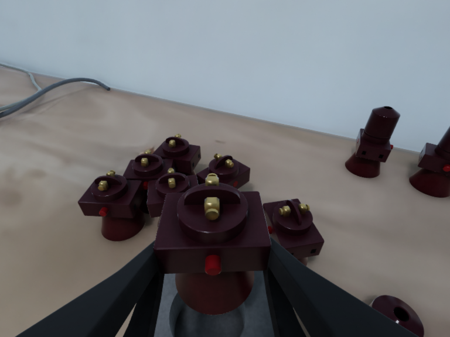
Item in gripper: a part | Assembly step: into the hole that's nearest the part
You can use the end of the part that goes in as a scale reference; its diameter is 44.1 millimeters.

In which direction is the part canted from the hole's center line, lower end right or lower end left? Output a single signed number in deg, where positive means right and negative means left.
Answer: 0
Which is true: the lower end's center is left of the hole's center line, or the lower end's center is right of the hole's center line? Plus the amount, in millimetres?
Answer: right, 5.7 mm
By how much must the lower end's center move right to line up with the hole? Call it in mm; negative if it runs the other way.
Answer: -5.7
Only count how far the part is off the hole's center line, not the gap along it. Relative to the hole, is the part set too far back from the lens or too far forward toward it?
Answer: Too far back from the lens, 8.9 mm.
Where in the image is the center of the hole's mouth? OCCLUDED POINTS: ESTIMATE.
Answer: (207, 311)
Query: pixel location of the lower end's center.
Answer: (214, 273)
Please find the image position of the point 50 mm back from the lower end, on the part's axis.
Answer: (212, 211)
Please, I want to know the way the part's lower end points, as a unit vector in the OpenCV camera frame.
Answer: [-0.01, 0.81, 0.59]
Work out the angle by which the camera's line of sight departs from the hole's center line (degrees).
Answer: 22°
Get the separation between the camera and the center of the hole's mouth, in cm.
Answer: 16.7 cm
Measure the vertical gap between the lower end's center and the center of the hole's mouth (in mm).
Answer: 25.8 mm
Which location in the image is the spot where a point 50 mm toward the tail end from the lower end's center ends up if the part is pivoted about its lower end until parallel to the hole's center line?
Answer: (212, 212)
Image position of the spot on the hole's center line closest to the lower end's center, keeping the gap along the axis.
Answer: (205, 290)
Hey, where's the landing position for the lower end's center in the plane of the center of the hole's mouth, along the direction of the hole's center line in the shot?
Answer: (215, 295)
